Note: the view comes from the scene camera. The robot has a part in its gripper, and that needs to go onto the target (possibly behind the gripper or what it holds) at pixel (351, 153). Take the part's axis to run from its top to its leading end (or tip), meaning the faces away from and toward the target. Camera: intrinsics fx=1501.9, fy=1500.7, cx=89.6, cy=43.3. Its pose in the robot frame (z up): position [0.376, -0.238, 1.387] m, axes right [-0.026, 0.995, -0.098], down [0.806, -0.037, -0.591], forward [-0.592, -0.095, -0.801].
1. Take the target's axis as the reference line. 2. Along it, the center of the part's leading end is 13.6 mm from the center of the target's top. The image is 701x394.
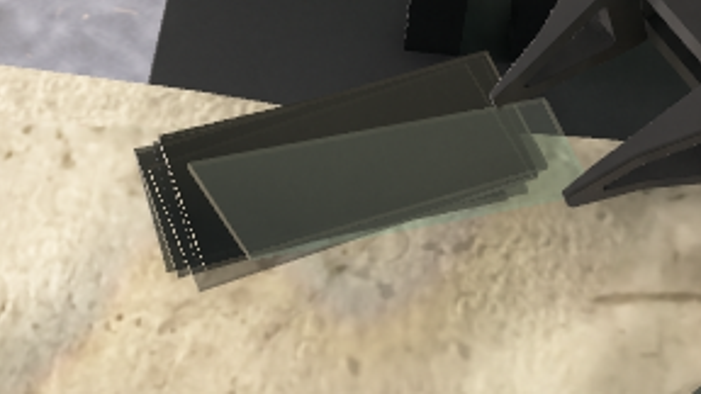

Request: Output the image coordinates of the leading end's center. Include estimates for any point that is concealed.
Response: (388, 181)
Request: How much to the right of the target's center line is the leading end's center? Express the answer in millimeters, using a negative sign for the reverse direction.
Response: +16.7
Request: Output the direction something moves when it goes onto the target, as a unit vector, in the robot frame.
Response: [0.00, 0.00, -1.00]
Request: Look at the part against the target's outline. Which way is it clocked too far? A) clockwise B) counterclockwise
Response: A
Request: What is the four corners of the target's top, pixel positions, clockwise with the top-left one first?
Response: (159, 143), (486, 49), (550, 165), (204, 267)
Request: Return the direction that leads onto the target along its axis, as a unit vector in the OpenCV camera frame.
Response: [0.10, 0.59, 0.80]
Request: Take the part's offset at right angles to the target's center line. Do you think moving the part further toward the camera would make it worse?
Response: Yes
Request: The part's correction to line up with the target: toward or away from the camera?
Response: Away
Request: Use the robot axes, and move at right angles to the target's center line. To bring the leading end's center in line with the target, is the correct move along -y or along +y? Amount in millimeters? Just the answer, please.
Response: 13.2 mm -y
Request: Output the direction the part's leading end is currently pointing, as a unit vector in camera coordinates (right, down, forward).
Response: [-0.02, 0.63, 0.77]
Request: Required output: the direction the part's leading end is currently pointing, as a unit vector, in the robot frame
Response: [0.05, -0.12, -0.99]
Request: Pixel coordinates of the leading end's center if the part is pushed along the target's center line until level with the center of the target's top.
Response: (386, 197)
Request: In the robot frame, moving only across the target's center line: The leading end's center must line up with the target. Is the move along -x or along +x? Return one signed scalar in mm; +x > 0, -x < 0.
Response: -22.3
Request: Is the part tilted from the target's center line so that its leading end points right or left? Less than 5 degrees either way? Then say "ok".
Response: left
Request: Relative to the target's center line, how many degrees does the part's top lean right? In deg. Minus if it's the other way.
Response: +6
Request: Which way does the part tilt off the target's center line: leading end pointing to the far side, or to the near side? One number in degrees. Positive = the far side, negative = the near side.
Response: -4
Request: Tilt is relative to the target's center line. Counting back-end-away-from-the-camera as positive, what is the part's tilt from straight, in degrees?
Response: 4 degrees
